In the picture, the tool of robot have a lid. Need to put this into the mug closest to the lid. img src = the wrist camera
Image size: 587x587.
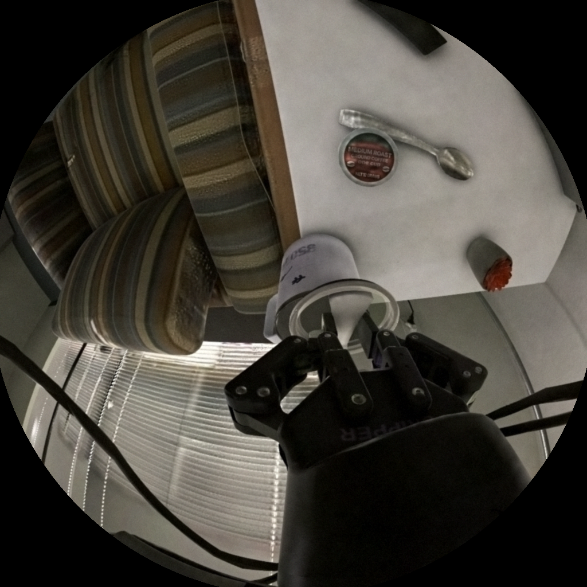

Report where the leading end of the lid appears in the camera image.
[343, 317]
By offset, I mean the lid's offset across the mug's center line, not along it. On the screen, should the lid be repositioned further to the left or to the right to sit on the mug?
It should be repositioned further to the left.
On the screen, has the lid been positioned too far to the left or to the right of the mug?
It has been positioned too far to the right.
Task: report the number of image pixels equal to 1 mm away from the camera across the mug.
0.6
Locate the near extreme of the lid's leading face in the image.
[341, 278]
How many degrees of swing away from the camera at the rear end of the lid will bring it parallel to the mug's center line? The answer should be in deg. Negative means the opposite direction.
+1
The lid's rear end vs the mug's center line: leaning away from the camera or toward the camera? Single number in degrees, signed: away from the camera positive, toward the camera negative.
-1
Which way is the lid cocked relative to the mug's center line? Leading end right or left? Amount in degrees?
0 deg
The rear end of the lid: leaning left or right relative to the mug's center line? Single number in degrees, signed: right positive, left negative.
0
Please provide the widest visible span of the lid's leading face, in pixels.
99 px
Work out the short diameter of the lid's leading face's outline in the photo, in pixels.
65 px
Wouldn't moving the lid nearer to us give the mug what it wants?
No
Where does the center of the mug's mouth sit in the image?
[322, 328]
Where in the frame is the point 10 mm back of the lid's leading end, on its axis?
[345, 326]
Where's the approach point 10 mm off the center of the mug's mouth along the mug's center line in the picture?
[323, 337]
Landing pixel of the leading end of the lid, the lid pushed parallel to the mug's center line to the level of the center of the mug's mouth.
[343, 315]
